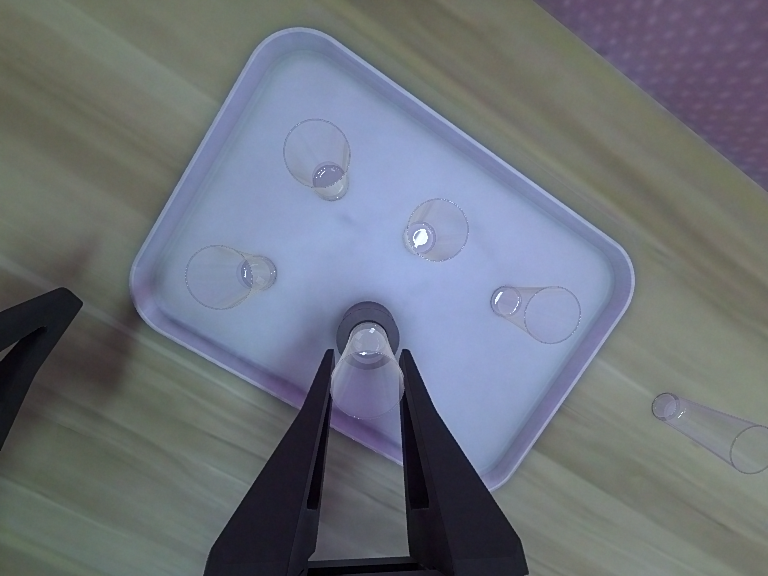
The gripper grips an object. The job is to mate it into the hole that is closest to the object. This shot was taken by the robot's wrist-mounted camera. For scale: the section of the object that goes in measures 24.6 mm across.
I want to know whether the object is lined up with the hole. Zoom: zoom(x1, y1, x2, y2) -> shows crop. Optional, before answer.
zoom(310, 280, 430, 400)
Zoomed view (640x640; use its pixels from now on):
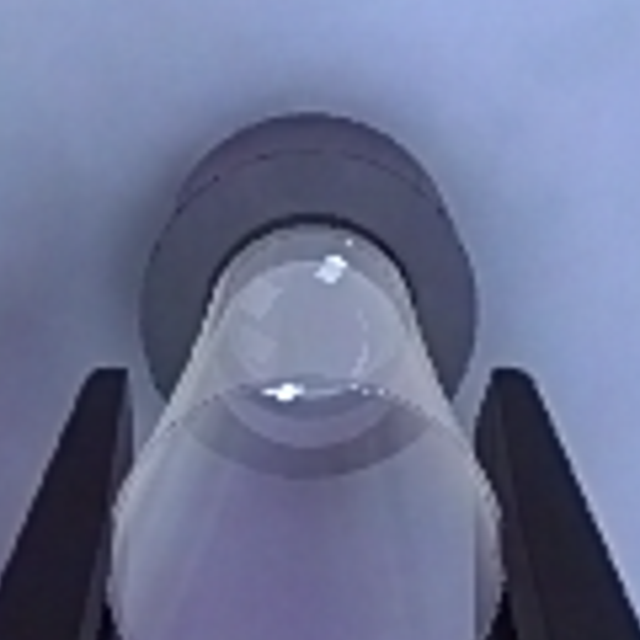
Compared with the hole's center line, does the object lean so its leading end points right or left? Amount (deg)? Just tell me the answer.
Right, 1°
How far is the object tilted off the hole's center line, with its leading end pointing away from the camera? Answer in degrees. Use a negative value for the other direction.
-5
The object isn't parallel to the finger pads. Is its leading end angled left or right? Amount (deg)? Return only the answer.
Right, 2°
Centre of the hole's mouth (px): (309, 317)
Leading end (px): (311, 317)
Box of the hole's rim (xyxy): [203, 212, 415, 419]
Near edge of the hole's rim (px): (307, 212)
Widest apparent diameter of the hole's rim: 212 px
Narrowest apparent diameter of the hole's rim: 205 px
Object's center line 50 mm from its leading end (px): (304, 537)
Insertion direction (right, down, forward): [-0.06, -0.10, 0.99]
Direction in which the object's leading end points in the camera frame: [-0.04, -0.19, 0.98]
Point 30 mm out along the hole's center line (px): (311, 403)
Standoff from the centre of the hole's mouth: 1.4 mm
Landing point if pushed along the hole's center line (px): (311, 313)
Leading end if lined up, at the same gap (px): (309, 320)
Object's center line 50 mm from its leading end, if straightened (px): (314, 484)
